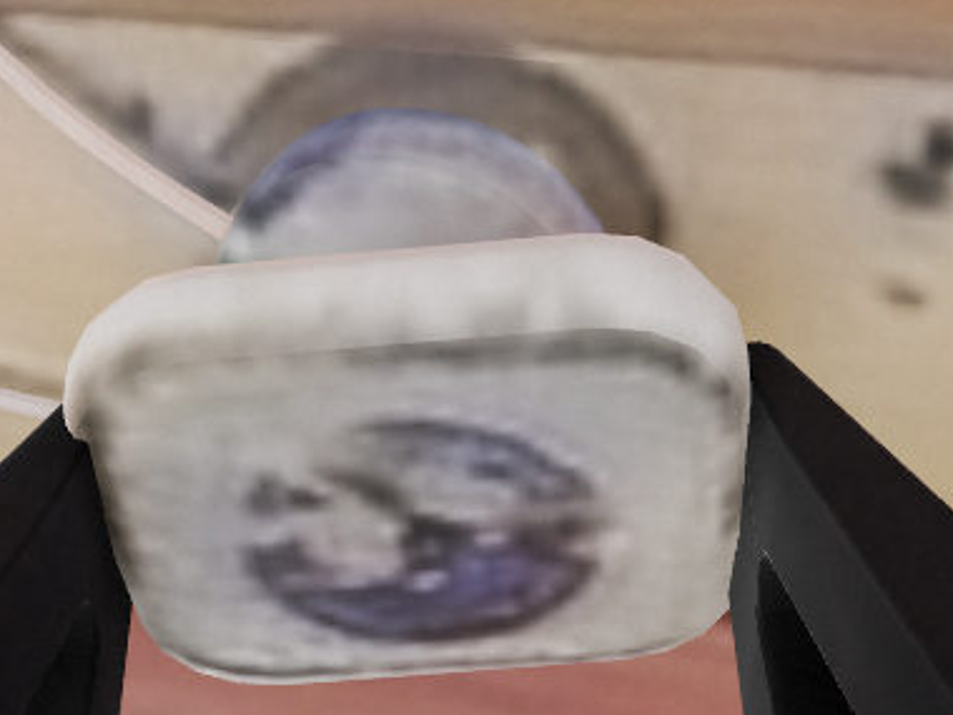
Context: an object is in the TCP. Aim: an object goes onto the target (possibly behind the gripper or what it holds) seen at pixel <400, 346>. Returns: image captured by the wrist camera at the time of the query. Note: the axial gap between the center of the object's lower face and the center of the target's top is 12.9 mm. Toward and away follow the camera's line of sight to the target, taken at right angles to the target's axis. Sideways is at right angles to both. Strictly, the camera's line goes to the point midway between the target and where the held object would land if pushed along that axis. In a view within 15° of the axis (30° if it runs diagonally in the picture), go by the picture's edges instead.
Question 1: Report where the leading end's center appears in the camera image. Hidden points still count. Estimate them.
(423, 412)
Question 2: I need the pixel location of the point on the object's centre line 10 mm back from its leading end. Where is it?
(421, 528)
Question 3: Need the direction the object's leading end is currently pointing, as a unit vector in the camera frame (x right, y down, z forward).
[-0.02, -0.60, 0.80]
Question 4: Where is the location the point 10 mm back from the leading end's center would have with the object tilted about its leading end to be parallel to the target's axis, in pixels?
(384, 502)
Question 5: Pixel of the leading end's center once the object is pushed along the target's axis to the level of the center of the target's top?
(464, 316)
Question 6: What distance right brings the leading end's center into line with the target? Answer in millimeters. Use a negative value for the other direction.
-3.8
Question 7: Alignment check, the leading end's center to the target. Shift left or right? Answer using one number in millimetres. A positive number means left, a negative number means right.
+3.8
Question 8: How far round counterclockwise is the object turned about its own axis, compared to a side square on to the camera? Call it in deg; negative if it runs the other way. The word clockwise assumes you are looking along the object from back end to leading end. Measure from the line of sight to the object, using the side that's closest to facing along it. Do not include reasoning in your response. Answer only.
+7.5
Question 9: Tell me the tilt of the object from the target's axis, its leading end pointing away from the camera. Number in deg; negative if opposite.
-7.3
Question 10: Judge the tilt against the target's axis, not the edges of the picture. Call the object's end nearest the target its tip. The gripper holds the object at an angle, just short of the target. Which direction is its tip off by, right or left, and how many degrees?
Left, 17.9 degrees
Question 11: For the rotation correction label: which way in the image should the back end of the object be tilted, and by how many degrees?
Left, 17.9°
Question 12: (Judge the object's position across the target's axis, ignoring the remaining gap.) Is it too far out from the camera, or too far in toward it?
Too far in toward the camera, 5.6 mm.
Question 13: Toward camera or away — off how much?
5.6 mm toward the camera.
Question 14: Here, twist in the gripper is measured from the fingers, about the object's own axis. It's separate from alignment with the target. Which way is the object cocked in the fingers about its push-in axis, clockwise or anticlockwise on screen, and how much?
anticlockwise, 6.2°
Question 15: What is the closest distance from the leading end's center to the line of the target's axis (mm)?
6.7
